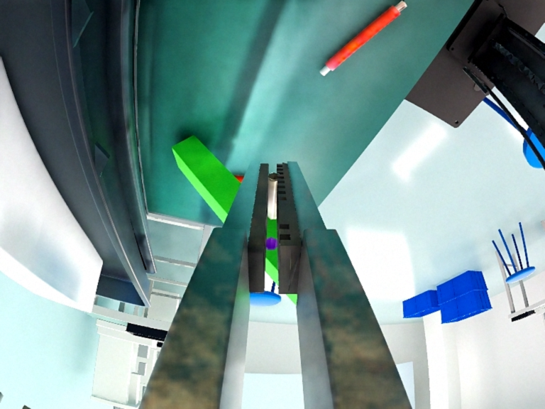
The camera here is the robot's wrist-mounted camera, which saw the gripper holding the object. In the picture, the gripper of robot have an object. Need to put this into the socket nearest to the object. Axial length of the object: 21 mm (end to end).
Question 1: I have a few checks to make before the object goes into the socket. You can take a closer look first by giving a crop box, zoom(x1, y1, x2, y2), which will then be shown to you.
zoom(220, 160, 340, 280)
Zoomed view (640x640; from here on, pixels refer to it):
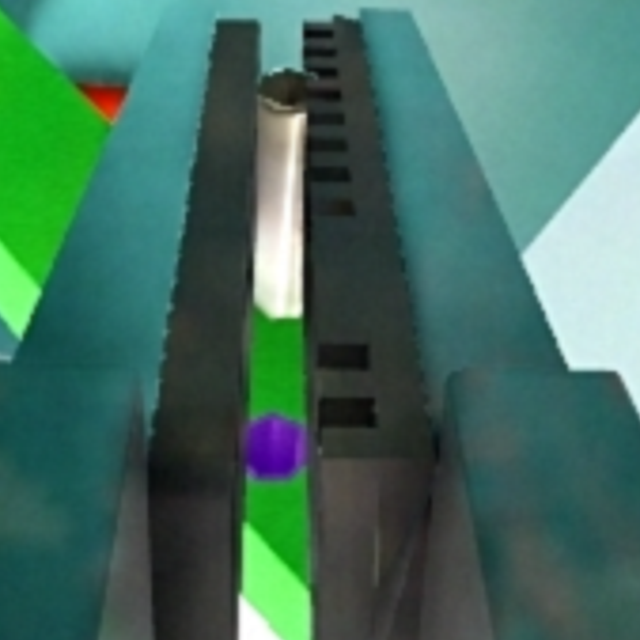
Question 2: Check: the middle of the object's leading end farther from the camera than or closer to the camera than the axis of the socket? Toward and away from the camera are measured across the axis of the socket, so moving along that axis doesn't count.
Farther
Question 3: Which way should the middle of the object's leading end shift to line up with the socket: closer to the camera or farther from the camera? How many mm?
Closer, 4.7 mm
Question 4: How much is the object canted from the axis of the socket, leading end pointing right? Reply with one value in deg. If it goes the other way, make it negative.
0
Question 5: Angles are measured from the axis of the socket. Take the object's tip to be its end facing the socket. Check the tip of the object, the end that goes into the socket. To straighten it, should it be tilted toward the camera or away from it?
Away from it
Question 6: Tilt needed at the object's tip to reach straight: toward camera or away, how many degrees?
Away, 3°
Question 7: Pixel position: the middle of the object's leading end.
(282, 296)
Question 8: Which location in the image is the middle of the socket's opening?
(272, 447)
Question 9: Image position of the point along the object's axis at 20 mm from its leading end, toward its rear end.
(288, 101)
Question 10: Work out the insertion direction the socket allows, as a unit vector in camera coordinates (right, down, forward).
[-0.02, 0.57, 0.82]
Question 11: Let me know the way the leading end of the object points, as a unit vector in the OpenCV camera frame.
[-0.01, 0.61, 0.79]
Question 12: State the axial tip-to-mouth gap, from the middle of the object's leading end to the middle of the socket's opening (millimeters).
14.5 mm
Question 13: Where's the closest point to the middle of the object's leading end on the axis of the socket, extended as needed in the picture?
(274, 353)
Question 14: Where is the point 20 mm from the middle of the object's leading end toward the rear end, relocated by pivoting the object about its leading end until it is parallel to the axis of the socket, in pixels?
(289, 113)
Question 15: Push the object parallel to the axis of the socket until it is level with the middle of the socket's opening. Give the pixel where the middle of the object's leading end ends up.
(279, 395)
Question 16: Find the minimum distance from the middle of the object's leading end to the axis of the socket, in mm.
4.7 mm
